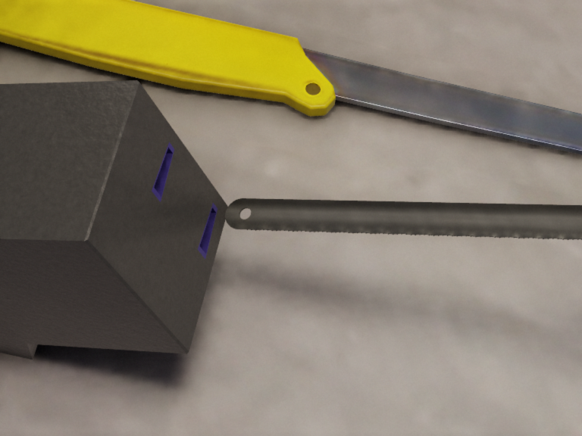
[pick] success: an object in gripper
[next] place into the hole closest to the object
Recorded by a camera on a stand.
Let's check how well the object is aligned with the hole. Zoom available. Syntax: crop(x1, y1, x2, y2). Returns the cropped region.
crop(140, 140, 310, 310)
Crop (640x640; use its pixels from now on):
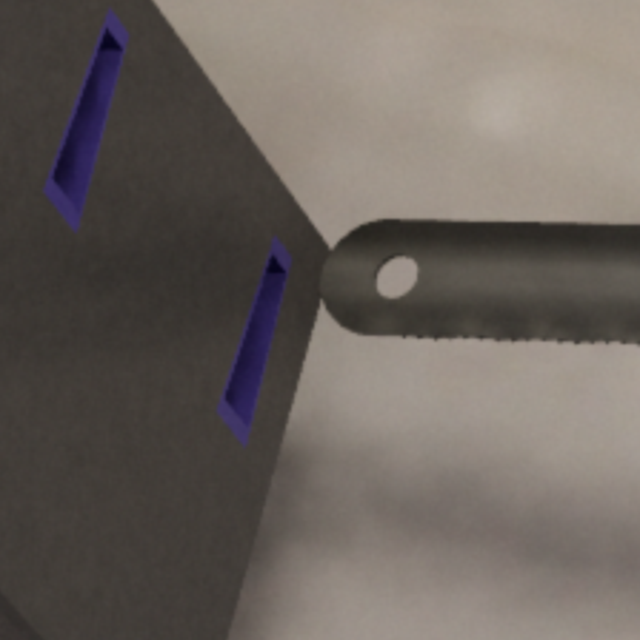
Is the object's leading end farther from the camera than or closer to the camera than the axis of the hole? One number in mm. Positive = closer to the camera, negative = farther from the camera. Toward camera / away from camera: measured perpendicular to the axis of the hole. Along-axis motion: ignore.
-4.8
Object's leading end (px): (323, 275)
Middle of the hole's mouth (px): (259, 340)
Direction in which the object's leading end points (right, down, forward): [-0.92, -0.02, 0.40]
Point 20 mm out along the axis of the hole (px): (481, 345)
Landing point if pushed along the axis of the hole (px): (287, 274)
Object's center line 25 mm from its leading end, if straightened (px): (600, 280)
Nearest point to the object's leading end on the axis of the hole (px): (295, 341)
